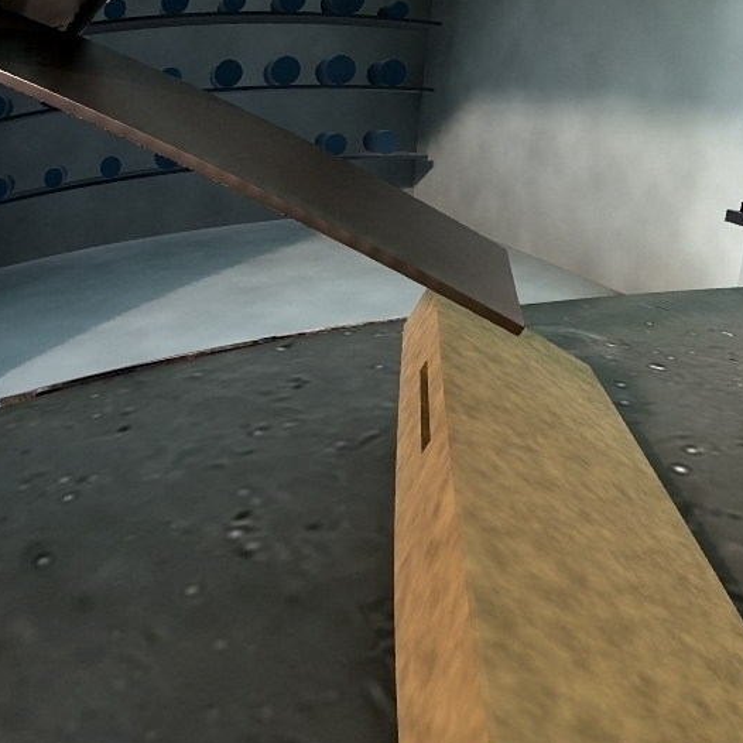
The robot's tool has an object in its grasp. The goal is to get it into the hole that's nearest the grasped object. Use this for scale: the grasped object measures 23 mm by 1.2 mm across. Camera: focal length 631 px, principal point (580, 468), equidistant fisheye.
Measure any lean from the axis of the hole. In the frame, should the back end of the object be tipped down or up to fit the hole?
up
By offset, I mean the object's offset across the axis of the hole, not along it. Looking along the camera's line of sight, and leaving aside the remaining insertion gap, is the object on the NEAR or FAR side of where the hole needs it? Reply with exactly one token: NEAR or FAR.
NEAR
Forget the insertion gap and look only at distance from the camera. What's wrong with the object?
Too close to the camera.
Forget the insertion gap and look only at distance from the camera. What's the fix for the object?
Move it away from the camera.
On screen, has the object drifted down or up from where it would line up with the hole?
Up
